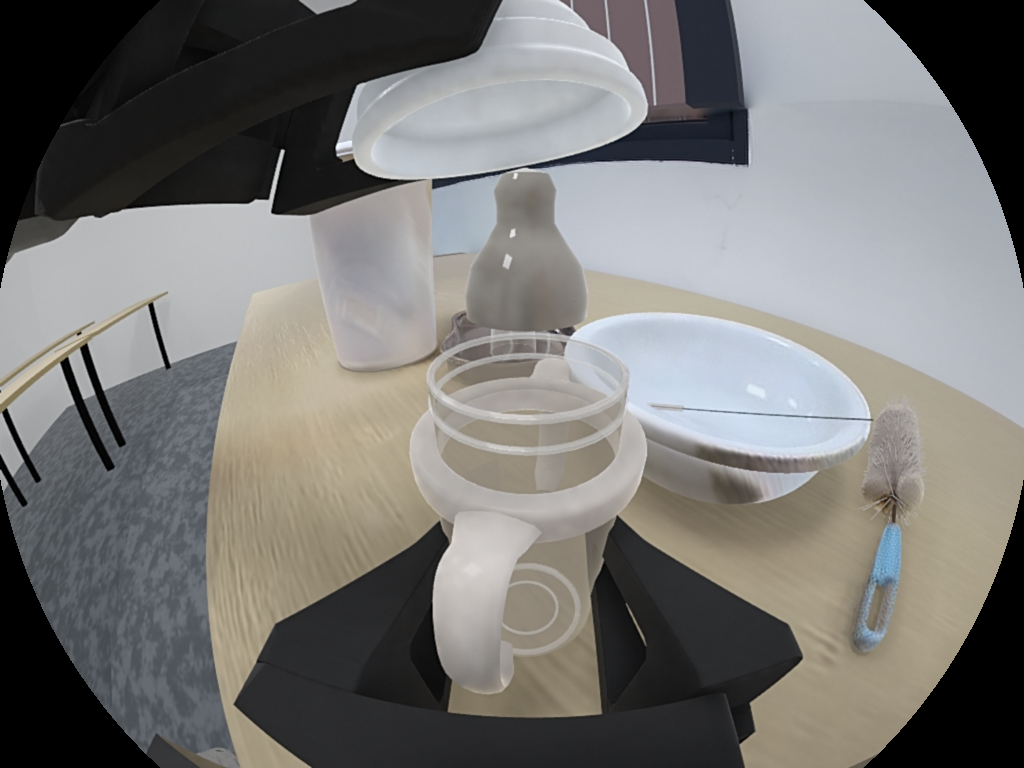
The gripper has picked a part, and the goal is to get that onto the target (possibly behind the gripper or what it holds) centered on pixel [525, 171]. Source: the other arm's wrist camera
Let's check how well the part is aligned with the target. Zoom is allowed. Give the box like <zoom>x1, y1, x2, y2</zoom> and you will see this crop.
<zoom>260, 0, 730, 470</zoom>
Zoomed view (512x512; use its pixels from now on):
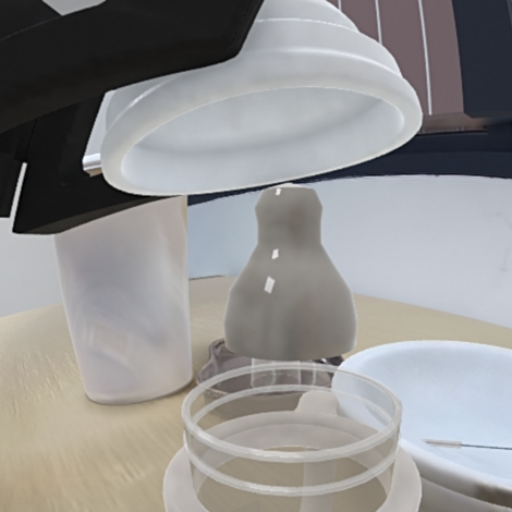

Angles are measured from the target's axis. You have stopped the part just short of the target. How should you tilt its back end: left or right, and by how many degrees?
Right, 9.4°

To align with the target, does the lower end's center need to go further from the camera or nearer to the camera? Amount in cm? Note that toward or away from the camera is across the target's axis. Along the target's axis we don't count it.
further, 0.57 cm

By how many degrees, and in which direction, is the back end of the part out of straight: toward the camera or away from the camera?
5.2°, away from the camera

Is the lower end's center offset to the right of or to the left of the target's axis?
left

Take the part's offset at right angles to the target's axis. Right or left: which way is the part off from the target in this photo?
It's off to the left.
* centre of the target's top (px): (288, 186)
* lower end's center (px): (264, 152)
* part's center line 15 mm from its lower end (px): (248, 78)
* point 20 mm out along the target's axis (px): (286, 86)
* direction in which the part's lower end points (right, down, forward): [0.18, 0.92, 0.36]
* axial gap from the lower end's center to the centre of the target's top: 0.54 cm
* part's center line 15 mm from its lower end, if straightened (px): (262, 73)
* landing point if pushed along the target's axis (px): (265, 182)
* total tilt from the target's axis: 10.7°
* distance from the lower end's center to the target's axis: 0.70 cm
